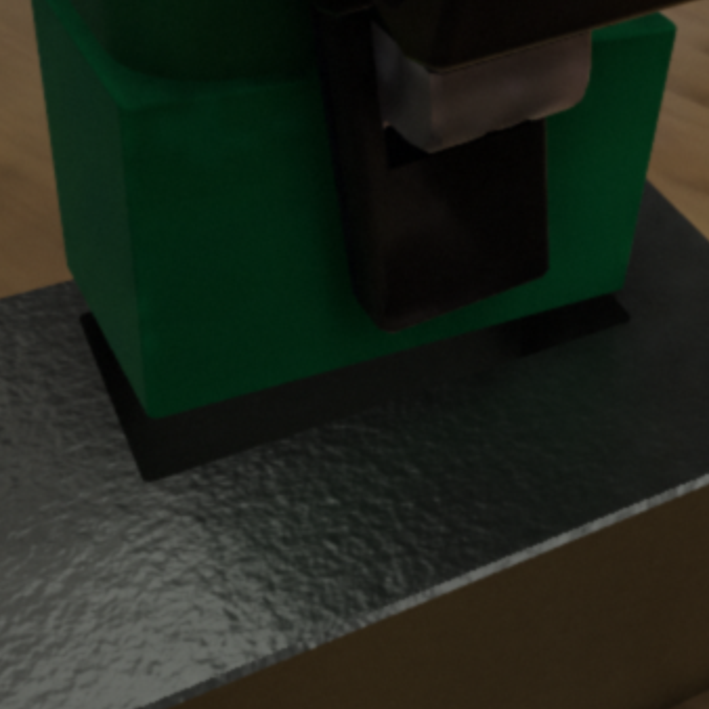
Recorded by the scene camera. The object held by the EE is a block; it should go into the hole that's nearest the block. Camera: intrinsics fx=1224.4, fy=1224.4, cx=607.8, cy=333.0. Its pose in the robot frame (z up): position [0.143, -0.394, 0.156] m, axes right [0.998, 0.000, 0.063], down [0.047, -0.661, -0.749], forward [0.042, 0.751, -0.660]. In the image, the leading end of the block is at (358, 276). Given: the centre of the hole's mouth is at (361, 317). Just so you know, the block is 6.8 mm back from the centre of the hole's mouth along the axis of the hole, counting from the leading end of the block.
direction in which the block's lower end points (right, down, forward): [-0.16, 0.78, 0.61]
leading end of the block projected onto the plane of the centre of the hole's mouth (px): (362, 316)

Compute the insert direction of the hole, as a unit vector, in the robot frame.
[0.00, 0.00, -1.00]

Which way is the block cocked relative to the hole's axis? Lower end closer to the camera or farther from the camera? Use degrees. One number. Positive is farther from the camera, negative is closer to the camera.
-2

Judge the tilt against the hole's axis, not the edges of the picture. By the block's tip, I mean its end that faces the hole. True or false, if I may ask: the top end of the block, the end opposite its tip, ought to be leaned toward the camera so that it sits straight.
True

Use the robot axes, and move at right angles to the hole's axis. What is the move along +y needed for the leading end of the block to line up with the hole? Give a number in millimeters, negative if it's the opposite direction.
0

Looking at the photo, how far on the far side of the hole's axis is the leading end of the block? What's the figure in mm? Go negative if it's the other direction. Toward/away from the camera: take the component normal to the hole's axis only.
0

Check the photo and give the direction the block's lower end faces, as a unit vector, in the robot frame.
[-0.10, -0.06, -0.99]

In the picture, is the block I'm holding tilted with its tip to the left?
Yes

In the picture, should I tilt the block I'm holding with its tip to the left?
No

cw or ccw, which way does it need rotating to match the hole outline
cw

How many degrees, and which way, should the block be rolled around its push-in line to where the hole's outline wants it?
4° clockwise.
